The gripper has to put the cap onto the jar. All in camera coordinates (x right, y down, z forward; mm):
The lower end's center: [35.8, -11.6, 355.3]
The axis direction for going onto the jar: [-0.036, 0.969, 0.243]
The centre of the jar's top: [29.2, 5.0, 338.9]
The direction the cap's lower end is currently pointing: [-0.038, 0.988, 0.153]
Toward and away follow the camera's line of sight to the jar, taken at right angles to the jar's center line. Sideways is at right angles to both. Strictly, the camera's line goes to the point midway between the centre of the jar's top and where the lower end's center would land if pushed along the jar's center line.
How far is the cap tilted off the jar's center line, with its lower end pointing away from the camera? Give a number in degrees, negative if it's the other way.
-5
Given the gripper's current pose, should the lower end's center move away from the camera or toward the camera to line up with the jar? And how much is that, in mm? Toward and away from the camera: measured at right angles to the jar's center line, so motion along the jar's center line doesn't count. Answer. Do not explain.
20.5 mm toward
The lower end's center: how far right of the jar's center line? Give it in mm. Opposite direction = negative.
4.0
